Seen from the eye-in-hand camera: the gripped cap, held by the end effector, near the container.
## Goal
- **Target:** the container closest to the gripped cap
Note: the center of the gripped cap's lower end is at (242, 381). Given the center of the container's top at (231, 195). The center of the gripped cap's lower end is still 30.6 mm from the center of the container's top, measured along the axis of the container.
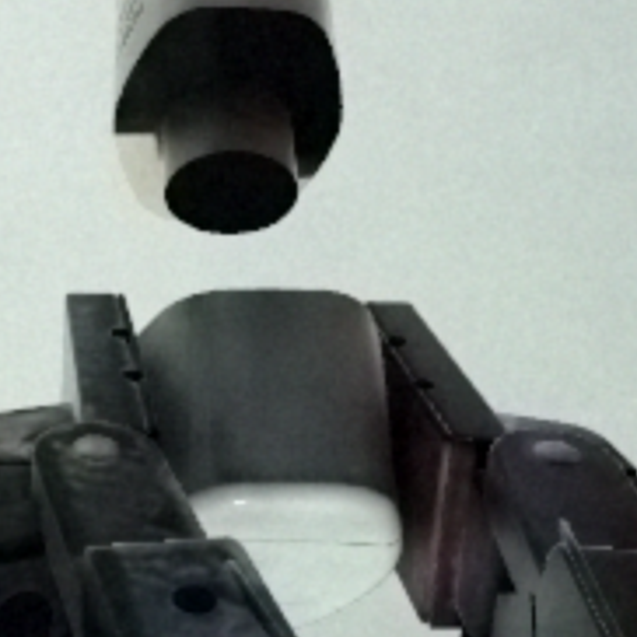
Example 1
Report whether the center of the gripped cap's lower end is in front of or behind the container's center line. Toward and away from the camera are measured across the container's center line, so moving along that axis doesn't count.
in front
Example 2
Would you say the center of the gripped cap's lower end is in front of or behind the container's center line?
in front
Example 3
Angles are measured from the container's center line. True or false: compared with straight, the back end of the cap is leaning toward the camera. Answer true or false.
false
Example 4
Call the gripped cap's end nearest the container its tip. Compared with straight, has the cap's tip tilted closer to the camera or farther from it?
Closer to the camera.
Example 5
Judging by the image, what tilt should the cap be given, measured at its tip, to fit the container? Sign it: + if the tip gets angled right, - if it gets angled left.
2°
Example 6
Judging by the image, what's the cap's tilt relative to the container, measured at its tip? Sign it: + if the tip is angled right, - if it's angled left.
-2°
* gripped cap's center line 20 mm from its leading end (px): (260, 547)
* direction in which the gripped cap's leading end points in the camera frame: [-0.01, -0.82, 0.58]
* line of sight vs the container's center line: 51°
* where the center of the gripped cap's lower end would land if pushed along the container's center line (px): (229, 182)
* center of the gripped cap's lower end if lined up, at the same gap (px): (244, 392)
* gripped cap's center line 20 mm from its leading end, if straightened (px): (253, 540)
